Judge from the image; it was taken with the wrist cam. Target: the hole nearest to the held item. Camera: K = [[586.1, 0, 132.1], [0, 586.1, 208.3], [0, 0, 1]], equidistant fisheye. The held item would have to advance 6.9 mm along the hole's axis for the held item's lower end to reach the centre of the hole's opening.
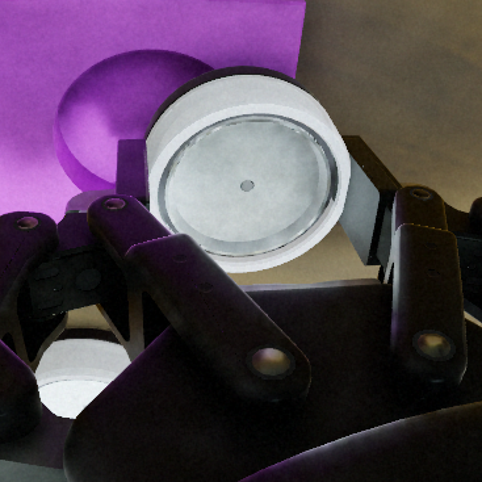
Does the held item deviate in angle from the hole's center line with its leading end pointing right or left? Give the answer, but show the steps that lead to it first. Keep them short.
Leading end at (237, 151)
20 mm back along its center line: (248, 190)
If it were straight, that would be at (246, 191)
The difference has a component of 2.0 px right
At about 3.59 px/mm, that's 2.0 / 3.59 = 0.6 mm
Its back end leans asin(0.6 / 20) = 2° that way, so its leading end points left
So: Left
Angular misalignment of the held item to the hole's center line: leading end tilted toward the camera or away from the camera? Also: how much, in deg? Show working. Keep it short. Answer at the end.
If it were straight, the held item would be seen about 35° from end-on
It's seen about 34° from end-on
Its back end leans 35 - 34 = 1° toward the camera, so its leading end points away from the camera
So: 1° away
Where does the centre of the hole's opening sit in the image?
(150, 139)
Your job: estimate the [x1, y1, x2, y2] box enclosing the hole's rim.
[52, 49, 248, 214]
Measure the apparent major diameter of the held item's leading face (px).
189
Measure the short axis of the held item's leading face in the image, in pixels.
158
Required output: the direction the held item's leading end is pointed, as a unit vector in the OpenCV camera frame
[-0.01, -0.62, 0.79]
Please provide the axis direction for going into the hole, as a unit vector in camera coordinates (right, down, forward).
[0.01, -0.63, 0.77]
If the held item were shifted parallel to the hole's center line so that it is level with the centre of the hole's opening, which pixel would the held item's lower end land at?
(234, 139)
